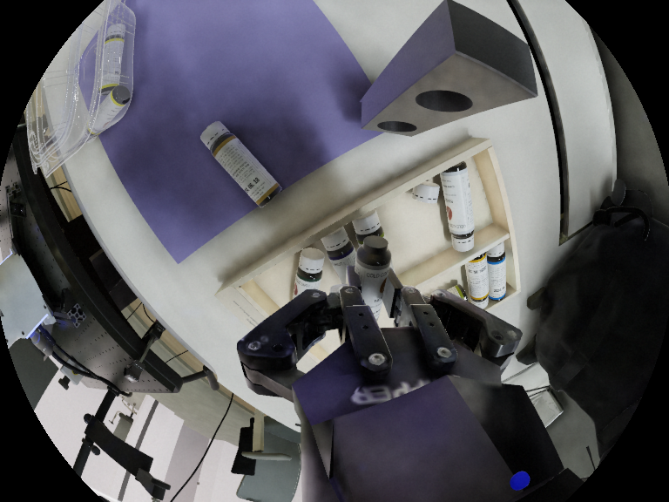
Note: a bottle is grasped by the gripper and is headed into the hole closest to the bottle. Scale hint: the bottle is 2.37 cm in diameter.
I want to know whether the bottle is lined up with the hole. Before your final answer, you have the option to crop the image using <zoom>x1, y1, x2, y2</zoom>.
<zoom>260, 10, 610, 360</zoom>
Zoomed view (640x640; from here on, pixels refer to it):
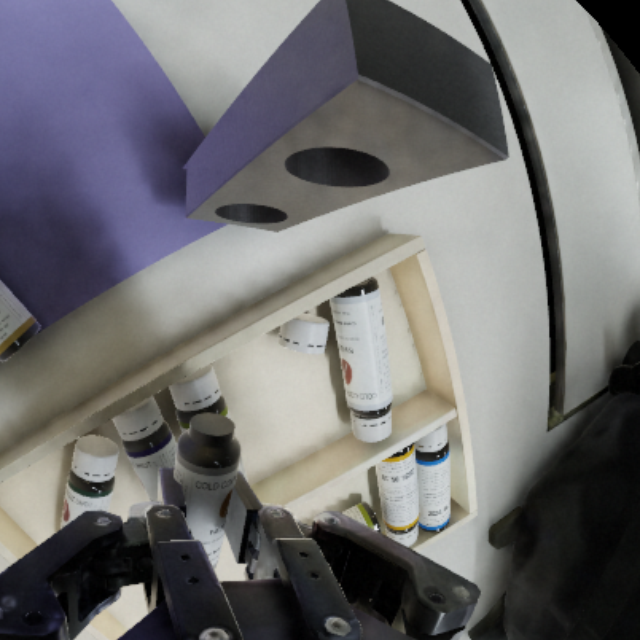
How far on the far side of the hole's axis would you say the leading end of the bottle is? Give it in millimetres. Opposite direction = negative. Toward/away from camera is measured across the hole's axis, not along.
+1.3
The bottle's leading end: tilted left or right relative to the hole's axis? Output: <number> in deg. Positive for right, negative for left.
+3
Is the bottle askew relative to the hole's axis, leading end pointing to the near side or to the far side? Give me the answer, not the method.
near side
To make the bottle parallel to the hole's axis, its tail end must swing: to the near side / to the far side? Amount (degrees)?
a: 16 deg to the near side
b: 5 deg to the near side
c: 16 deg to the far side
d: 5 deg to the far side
a
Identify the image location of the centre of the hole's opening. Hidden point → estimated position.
[251, 214]
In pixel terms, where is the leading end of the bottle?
[212, 423]
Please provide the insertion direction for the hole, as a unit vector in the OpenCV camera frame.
[0.05, -0.96, -0.27]
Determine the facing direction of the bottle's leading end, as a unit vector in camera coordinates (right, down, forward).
[0.03, -0.85, -0.53]
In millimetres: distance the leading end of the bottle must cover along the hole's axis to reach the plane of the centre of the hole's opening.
73.4 mm
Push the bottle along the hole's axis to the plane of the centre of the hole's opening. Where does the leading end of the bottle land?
[226, 213]
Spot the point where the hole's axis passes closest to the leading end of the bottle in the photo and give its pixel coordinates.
[236, 427]
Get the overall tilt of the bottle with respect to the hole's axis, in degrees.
17 deg
